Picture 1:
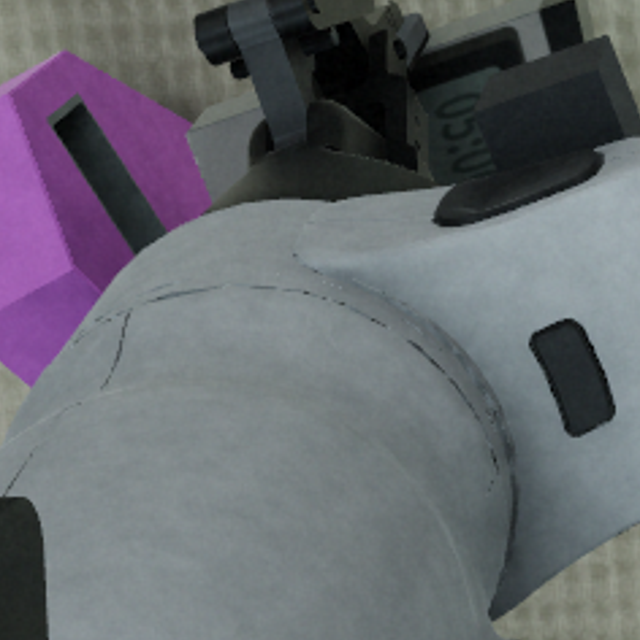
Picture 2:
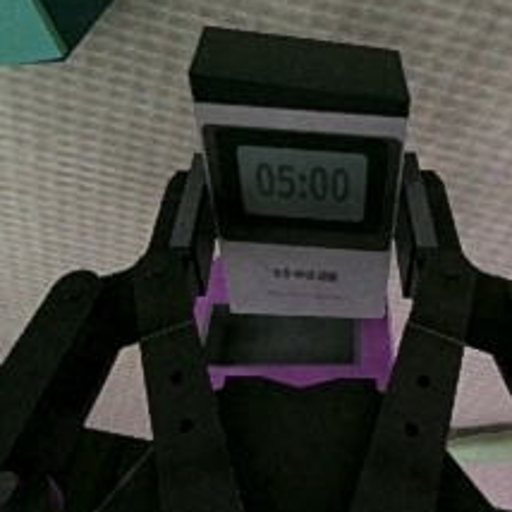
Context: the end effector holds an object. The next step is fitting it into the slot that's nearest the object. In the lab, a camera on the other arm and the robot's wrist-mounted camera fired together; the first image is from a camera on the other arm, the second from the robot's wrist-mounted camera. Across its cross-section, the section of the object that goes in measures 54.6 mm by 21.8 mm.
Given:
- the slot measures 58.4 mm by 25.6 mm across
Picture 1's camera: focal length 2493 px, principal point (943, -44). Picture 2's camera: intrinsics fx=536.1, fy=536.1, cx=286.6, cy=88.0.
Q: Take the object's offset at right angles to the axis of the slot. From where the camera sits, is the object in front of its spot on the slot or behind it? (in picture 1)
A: behind
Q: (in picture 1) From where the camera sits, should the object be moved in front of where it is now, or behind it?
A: in front
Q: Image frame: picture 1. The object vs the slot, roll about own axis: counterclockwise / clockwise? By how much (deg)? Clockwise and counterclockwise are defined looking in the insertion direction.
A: Counterclockwise, 2°
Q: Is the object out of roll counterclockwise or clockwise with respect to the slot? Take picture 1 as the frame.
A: Counterclockwise
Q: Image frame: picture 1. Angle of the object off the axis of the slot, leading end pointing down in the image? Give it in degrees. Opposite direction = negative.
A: -12
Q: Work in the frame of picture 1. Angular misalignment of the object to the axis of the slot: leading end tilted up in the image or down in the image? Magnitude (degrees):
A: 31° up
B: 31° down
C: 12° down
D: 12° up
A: D
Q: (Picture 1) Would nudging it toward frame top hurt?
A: No
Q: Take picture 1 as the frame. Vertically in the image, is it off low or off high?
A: Low
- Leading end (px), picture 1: (232, 215)
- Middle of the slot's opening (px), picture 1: (129, 209)
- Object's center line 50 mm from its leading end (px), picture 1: (416, 159)
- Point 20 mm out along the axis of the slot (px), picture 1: (197, 172)
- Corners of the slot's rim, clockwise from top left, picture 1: (52, 126), (81, 101), (202, 288), (178, 320)
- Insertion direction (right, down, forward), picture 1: [-0.88, 0.48, 0.04]
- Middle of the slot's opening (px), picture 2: (278, 331)
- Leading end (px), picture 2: (306, 288)
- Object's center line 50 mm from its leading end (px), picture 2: (310, 196)
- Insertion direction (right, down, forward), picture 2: [0.20, 0.81, 0.55]
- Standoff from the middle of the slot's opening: 20.1 mm
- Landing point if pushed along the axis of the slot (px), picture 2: (316, 320)
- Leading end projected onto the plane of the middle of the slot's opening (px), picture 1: (164, 252)
